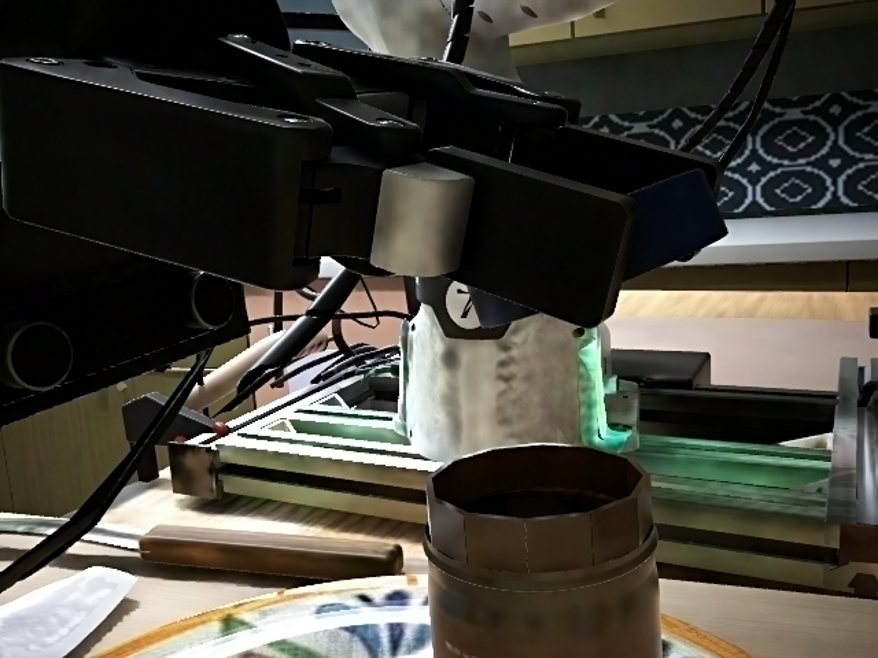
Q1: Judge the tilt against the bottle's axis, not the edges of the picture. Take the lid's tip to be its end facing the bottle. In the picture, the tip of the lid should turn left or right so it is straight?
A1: left
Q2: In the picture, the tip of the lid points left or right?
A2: right
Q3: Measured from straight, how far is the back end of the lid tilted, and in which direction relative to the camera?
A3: 4°, away from the camera
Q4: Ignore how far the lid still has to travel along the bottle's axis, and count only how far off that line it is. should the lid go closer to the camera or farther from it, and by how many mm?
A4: closer to the camera, 7.8 mm
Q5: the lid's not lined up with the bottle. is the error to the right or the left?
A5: to the right
